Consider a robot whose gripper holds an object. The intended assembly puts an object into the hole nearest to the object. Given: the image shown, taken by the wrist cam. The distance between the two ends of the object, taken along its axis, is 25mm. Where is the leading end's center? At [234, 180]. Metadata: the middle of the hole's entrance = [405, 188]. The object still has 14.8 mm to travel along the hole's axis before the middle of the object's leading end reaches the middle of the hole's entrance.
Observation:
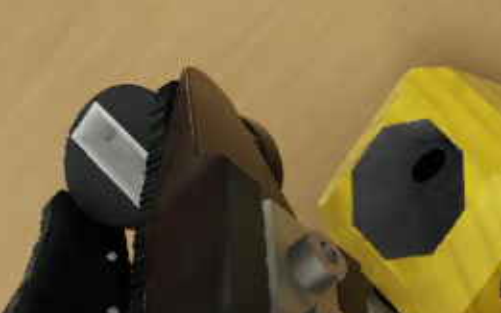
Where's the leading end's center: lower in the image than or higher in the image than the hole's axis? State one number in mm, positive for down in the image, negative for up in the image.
+3.8
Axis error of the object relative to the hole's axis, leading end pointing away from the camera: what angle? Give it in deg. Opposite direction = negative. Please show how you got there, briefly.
If it were straight, the object would be seen about 43° from end-on
It's seen about 33° from end-on
Its rear end leans 43 - 33 = 10° towards the camera, so its leading end points away from the camera
Final answer: +10
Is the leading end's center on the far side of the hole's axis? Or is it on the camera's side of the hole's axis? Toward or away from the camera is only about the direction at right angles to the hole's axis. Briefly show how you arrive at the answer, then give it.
Leading end at [234, 180], hole at [405, 188]
Gap along the axis ≈ 14.8 mm
Pushed straight in, it lands at [306, 195]
Its miss has a component of 95.2 px away from the camera
Scale that way ≈ 5.9 px/mm
Offset = 95.2 / 5.9 = 16.1 mm
Final answer: Far side
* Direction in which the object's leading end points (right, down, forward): [0.57, 0.15, 0.81]
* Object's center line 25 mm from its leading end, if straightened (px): [94, 150]
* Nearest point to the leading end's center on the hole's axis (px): [334, 171]
